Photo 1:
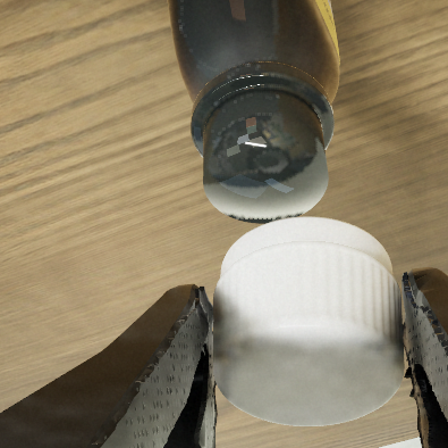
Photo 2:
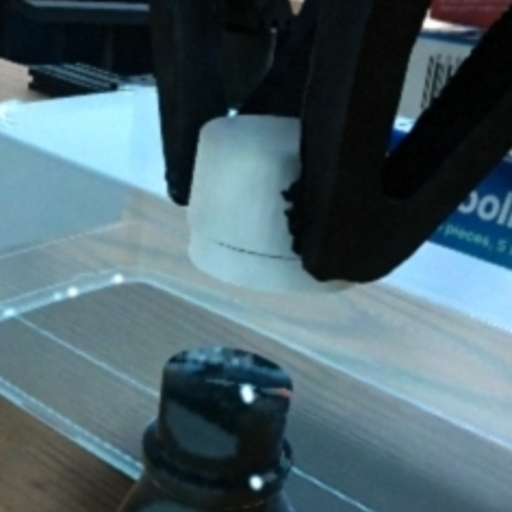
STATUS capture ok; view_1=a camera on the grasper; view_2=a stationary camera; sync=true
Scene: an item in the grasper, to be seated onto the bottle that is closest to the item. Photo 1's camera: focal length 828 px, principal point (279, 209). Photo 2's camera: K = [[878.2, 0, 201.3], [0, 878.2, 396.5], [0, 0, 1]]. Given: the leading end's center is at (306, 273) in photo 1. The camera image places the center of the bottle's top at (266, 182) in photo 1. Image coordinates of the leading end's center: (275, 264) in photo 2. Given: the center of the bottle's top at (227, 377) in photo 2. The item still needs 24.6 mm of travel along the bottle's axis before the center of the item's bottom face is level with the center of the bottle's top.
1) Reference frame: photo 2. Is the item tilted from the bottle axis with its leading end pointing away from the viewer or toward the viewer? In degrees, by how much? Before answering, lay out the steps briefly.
If it were straight, the item would be seen about 68° from end-on
It's seen about 72° from end-on
Its back end leans 72 - 68 = 4° away from the viewer, so its leading end points toward the viewer
Answer: toward, 4°

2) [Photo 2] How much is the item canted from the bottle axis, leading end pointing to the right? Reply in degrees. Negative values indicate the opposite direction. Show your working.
Leading end at (275, 264)
20 mm back along its center line: (294, 140)
If it were straight, that would be at (295, 142)
The difference has a component of 1.6 px to the left
At about 6.51 px/mm, that's 1.6 / 6.51 = 0.2 mm
Its back end leans asin(0.2 / 20) = 1° that way, so its leading end points to the right
Answer: 1

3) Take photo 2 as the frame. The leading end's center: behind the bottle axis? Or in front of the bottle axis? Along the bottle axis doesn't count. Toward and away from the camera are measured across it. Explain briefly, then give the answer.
Photo 2: leading end at (275, 264), bottle at (227, 377)
Photo 1: leading end at (306, 273), bottle at (266, 182)
Let g be the gap along the axis, d the offset away from photo 2's camera, and s the offset to the right in photo 2
s ≈ 5.3 mm
In photo 2 it looks 19.6 mm out along the axis: 0.87 g + 0.49 d - 0.01 s = 19.6
In photo 1 it looks 5.9 mm across the axis (right is positive): -0.85 d + 0.53 s = 5.9
Solving: g = 24.6 mm, d = -3.6 mm
Answer: in front
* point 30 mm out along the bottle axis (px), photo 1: (273, 310)
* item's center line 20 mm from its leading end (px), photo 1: (308, 375)
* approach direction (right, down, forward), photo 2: [-0.11, 0.85, 0.51]
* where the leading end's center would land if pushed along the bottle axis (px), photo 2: (255, 391)
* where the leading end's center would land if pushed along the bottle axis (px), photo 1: (296, 171)

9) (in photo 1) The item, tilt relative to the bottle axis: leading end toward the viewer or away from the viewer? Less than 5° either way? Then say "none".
none
